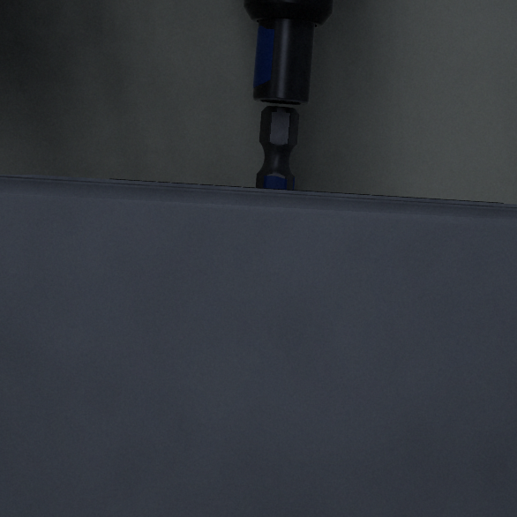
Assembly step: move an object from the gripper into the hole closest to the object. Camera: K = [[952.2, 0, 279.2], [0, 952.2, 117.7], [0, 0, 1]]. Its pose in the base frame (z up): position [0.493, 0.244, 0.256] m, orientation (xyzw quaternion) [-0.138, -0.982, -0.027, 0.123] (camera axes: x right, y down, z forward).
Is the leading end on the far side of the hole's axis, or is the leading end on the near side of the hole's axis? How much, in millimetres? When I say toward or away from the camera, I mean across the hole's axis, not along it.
Hard to tell from this view: somewhere between 5.0 mm to the near side and 7.0 mm to the far side. I'd look again from closer, or from another side.
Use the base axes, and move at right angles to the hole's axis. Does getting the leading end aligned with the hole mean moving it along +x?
yes
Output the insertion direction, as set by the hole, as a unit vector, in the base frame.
[-0.36, -0.93, -0.04]
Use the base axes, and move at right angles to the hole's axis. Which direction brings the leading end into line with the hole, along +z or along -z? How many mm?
4.7 mm +z
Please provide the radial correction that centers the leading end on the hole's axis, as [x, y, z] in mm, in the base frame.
[1.2, -0.7, 4.7]
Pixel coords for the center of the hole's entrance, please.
(280, 101)
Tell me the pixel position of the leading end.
(280, 107)
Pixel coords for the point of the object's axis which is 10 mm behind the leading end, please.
(276, 160)
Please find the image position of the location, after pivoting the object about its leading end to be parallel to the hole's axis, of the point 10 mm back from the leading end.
(276, 160)
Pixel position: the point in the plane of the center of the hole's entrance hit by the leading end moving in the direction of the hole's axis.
(281, 103)
